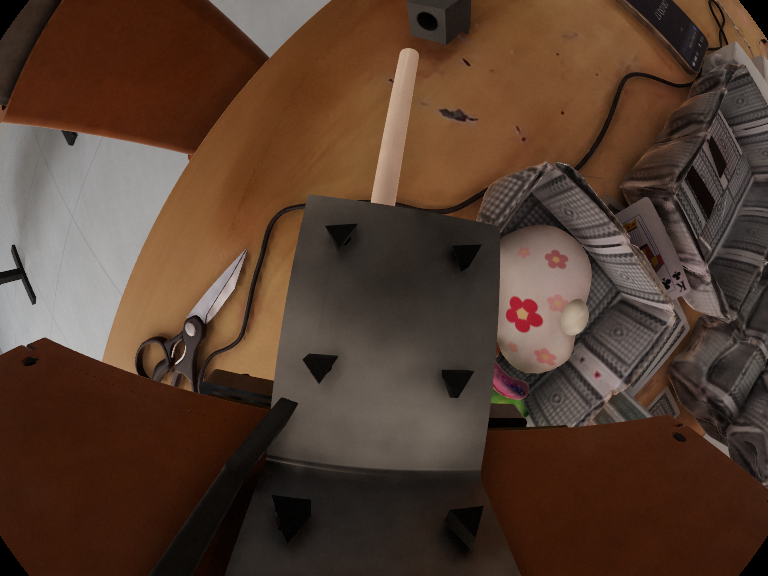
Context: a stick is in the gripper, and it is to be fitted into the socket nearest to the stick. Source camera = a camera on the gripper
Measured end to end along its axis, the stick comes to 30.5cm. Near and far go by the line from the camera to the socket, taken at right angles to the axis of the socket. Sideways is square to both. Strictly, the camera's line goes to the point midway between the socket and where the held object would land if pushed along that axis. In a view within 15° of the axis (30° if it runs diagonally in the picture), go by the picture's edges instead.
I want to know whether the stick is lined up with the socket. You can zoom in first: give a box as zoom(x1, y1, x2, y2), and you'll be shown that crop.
zoom(360, 0, 490, 130)
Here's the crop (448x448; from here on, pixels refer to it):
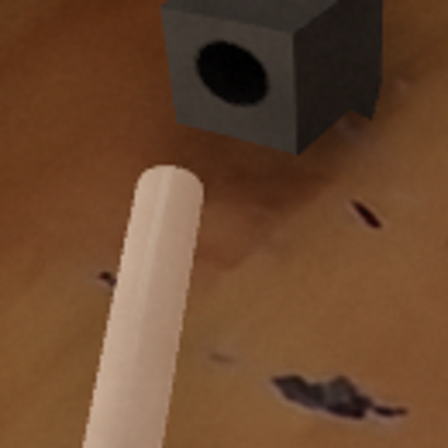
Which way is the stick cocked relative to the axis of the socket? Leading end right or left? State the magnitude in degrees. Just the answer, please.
left, 24°
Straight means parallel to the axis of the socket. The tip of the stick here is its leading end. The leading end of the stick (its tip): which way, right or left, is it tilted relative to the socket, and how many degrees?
Left, 24°
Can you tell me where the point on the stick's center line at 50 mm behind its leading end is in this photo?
x=138, y=417
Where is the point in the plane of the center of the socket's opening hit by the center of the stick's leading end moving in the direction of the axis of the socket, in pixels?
x=268, y=103
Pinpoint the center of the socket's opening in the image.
x=231, y=73
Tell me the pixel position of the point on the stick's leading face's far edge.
x=153, y=205
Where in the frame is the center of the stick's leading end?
x=170, y=187
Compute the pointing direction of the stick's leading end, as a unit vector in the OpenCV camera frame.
[0.13, -0.99, 0.07]
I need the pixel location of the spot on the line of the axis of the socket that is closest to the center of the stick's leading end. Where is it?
x=129, y=156
